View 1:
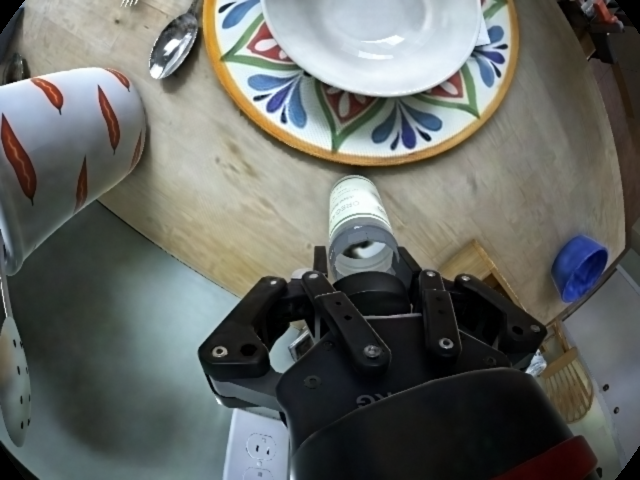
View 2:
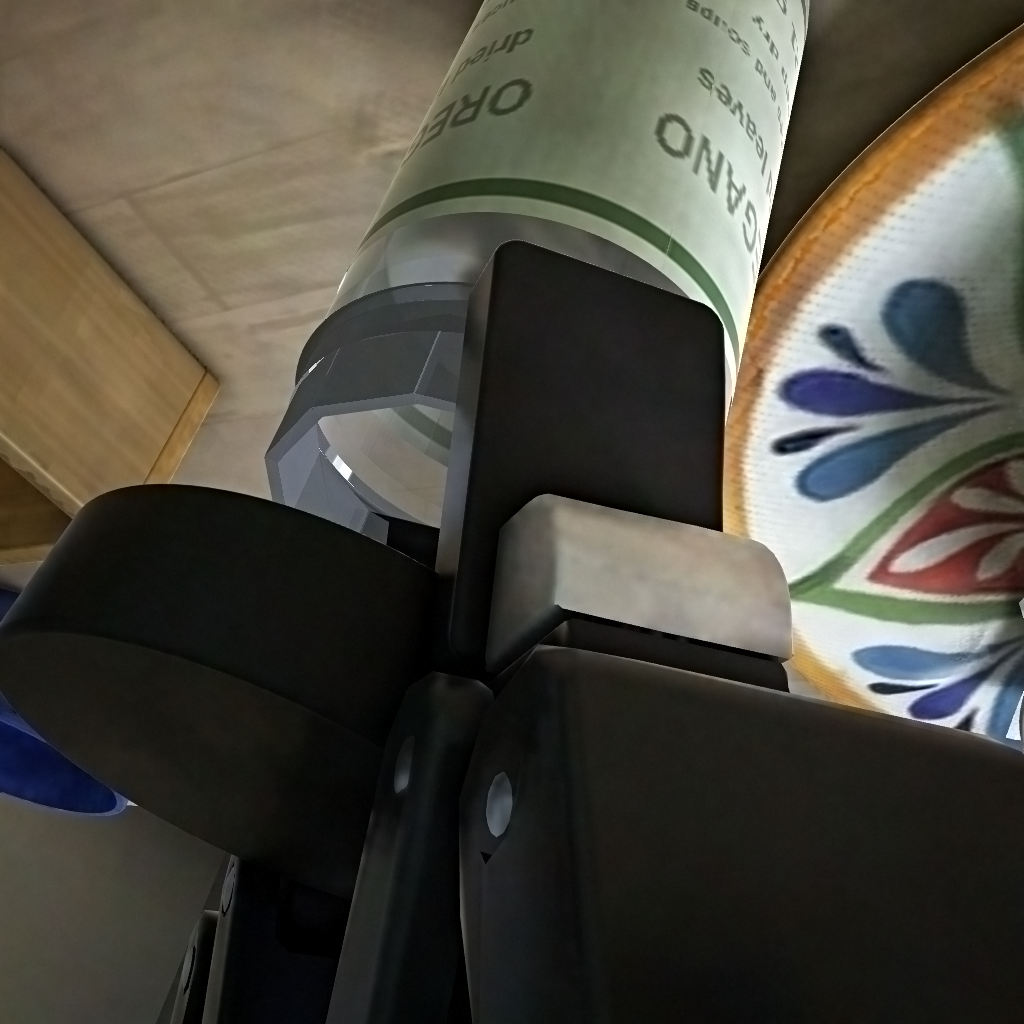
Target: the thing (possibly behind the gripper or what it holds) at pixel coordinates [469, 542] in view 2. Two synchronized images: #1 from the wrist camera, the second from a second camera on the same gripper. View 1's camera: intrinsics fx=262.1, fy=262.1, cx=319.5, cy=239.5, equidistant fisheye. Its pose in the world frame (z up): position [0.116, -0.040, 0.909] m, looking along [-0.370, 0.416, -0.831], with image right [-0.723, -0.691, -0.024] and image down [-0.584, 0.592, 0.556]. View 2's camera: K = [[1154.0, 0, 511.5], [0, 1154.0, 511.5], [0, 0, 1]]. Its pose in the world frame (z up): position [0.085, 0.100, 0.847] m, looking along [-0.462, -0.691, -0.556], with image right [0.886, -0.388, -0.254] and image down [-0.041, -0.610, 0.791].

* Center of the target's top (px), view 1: (366, 268)
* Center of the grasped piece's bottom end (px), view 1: (365, 300)
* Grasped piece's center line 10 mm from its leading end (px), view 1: (367, 314)
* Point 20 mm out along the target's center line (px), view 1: (370, 290)
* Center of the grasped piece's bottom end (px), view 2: (326, 659)
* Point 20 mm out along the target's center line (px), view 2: (410, 715)
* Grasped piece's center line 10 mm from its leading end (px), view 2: (277, 757)
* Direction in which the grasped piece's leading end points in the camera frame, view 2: [0.34, -0.77, 0.54]
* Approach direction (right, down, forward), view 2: [0.25, -0.79, 0.56]
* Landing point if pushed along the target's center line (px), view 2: (391, 497)
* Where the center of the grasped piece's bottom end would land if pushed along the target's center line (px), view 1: (362, 279)
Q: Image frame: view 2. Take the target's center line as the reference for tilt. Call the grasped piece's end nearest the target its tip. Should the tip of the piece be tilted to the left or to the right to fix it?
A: The tip should be tilted to the left.
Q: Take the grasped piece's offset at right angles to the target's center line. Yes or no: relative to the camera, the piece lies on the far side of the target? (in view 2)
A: No
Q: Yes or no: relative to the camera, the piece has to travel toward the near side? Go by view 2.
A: No
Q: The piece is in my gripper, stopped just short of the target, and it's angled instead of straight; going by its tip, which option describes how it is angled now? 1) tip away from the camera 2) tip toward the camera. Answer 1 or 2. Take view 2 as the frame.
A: 2
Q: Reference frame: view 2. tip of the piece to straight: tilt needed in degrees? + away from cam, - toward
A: +1.7°
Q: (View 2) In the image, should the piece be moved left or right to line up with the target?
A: Right
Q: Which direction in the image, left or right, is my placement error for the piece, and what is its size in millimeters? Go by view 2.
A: Left, 9.0 mm
